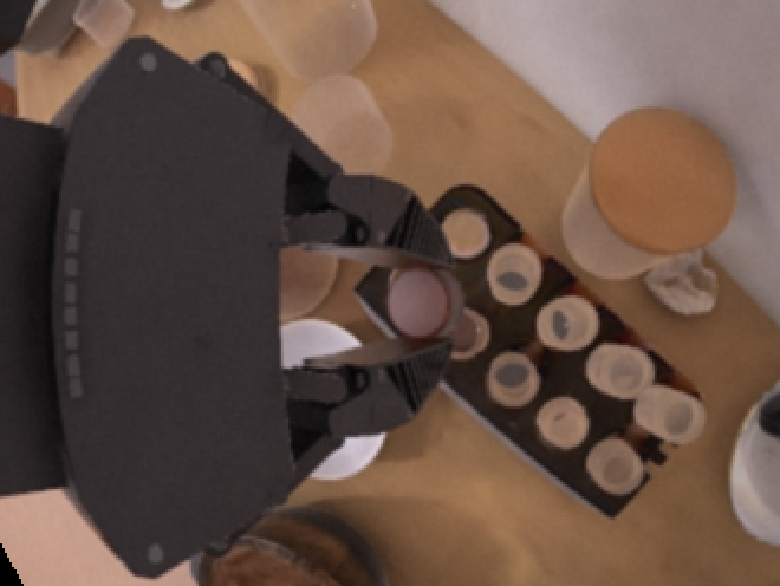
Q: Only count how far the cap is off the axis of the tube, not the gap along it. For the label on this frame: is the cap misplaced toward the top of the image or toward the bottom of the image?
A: Top

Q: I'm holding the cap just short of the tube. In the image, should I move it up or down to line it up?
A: down

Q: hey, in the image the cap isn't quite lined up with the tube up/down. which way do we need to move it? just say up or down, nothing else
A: down

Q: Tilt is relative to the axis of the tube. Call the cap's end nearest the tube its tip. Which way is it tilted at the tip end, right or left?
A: right

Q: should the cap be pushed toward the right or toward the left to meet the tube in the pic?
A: toward the right

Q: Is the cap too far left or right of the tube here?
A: left

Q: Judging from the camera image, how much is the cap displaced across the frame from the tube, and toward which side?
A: 7.4 mm toward the left
